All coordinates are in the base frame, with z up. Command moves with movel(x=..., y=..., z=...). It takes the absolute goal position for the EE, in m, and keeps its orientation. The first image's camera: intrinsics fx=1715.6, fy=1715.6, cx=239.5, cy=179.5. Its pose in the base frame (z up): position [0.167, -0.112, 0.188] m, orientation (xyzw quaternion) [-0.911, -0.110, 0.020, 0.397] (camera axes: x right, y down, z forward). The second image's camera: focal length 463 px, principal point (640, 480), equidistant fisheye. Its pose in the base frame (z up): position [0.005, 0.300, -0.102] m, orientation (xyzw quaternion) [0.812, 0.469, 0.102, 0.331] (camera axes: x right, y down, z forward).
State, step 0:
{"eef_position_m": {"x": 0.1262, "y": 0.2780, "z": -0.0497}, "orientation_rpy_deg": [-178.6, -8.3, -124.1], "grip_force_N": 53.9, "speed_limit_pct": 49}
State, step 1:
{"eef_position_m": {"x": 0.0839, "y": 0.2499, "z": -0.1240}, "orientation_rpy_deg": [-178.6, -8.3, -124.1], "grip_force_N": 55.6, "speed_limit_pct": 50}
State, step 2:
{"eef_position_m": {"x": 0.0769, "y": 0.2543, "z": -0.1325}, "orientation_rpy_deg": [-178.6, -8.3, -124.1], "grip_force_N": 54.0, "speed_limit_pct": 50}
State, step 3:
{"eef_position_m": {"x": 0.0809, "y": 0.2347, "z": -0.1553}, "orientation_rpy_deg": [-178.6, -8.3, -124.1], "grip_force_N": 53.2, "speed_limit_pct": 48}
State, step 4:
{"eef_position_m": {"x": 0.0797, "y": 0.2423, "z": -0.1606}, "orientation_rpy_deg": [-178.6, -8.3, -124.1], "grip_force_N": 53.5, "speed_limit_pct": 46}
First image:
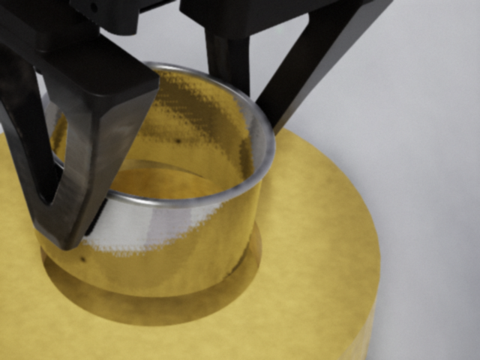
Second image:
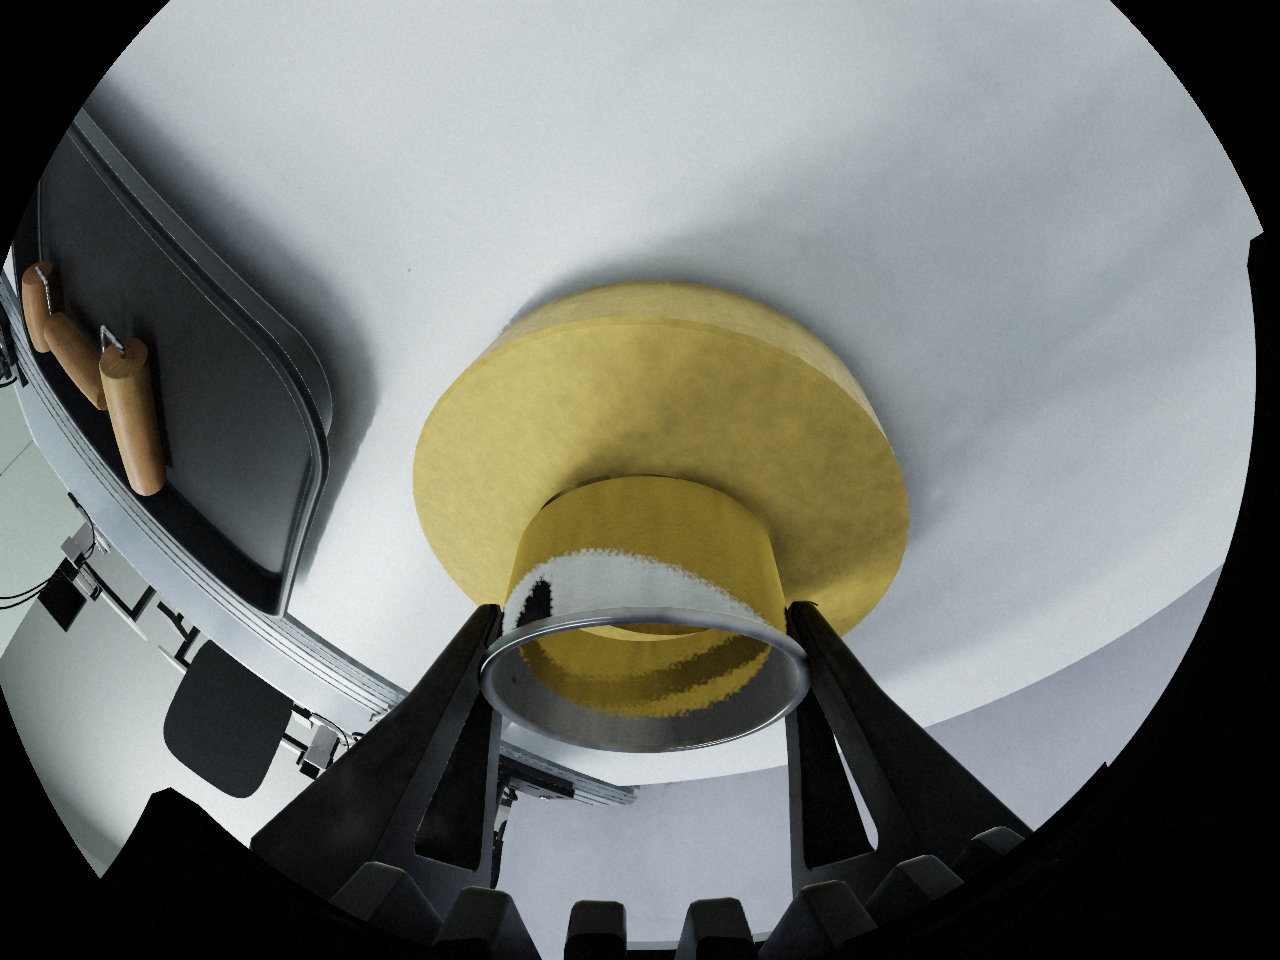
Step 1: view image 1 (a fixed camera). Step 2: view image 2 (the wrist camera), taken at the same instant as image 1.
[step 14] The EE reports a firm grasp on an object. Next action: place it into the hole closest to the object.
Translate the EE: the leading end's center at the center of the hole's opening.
movel(x=0.0832, y=0.2404, z=-0.1660)
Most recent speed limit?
46%
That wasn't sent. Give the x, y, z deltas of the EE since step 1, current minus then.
{"x": -0.0042, "y": -0.0076, "z": -0.0366}
